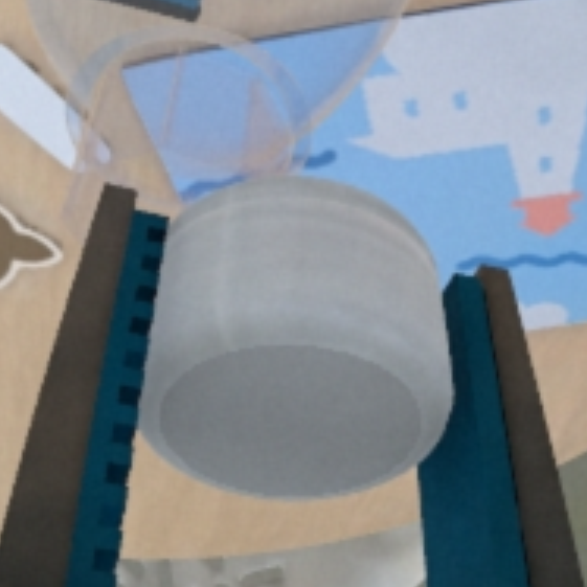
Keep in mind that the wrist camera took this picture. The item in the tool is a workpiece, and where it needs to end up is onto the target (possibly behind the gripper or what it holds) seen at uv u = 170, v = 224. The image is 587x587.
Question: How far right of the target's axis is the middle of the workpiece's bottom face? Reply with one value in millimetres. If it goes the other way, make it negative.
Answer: 15
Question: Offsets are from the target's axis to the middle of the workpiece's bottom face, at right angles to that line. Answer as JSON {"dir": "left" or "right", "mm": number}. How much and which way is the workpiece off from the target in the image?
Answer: {"dir": "right", "mm": 15}
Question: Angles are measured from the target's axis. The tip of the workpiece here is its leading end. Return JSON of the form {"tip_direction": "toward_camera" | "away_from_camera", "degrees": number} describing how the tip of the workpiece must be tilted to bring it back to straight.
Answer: {"tip_direction": "toward_camera", "degrees": 5}
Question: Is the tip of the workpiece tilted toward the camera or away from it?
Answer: away
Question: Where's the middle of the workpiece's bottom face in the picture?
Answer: (292, 274)
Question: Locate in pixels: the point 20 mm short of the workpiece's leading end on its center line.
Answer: (290, 414)
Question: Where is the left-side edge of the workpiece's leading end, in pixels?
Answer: (155, 260)
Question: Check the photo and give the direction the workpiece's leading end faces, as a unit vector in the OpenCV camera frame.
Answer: [-0.04, -0.59, 0.81]
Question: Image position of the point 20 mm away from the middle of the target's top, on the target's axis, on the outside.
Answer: (150, 360)
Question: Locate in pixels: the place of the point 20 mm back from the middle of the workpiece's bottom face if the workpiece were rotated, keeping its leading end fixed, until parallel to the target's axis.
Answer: (289, 423)
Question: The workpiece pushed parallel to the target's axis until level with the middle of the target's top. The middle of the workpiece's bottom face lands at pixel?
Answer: (294, 225)
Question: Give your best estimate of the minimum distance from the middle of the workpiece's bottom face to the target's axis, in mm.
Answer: 15 mm
